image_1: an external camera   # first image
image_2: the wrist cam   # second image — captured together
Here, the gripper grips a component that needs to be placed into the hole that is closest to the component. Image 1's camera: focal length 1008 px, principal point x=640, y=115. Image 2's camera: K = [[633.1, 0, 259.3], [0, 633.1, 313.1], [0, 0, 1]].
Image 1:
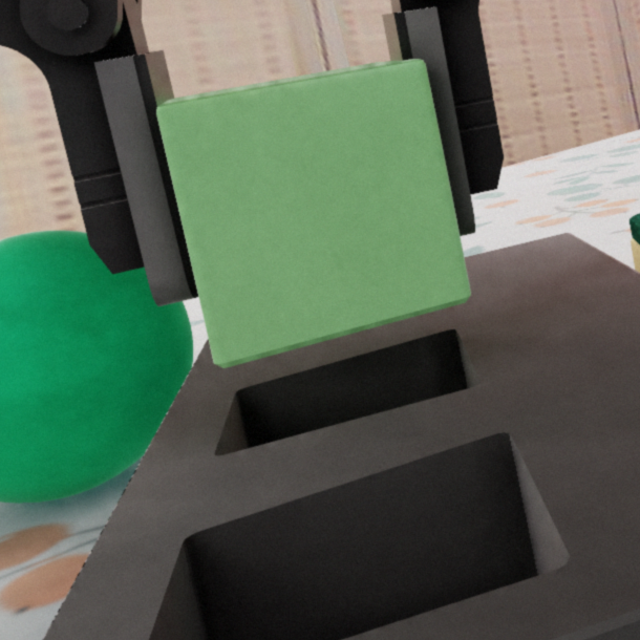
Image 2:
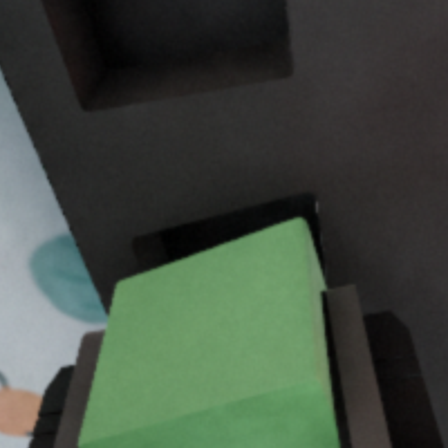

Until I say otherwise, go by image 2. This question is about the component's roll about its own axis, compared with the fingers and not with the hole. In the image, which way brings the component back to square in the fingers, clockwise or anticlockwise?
clockwise
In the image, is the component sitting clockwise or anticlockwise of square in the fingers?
anticlockwise
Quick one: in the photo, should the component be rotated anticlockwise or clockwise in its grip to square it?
It should be rotated clockwise in its grip.
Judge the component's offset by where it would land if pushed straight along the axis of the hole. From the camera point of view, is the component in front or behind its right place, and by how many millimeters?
In front, 1.8 mm
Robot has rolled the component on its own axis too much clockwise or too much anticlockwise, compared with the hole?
anticlockwise
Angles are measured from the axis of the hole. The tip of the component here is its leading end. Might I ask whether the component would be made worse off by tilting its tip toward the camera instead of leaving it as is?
Yes
